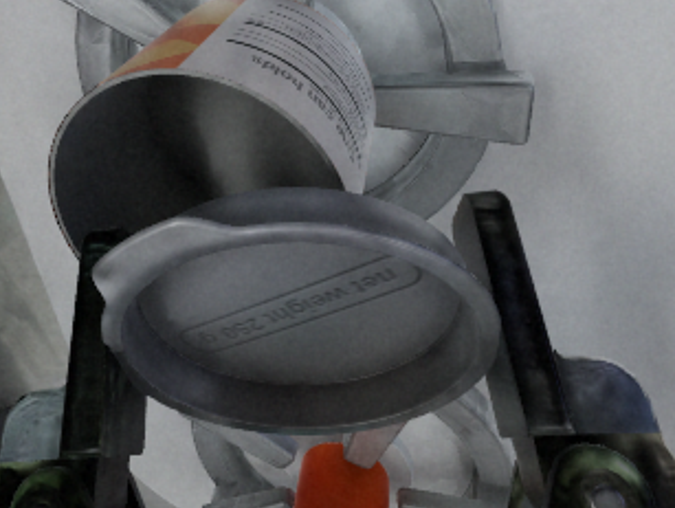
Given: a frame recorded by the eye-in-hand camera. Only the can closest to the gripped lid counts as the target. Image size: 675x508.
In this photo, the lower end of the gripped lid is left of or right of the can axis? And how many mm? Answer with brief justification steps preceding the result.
Leading end at (295, 301), can at (192, 217)
Gap along the axis ≈ 9.9 mm
Pushed straight in, it lands at (305, 265)
Its miss has a component of 122.6 px right
Scale that way ≈ 5.08 px/mm
Offset = 122.6 / 5.08 = 24.1 mm
So: 24.1 mm right
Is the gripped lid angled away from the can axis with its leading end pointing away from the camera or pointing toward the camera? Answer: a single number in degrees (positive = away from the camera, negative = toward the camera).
-10
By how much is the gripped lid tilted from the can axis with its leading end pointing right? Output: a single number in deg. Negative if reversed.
-16
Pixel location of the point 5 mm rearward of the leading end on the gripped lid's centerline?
(296, 327)
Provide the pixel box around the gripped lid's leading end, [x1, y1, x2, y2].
[128, 187, 468, 381]
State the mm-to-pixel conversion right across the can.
5.0
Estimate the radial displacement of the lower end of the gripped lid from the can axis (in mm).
24.1
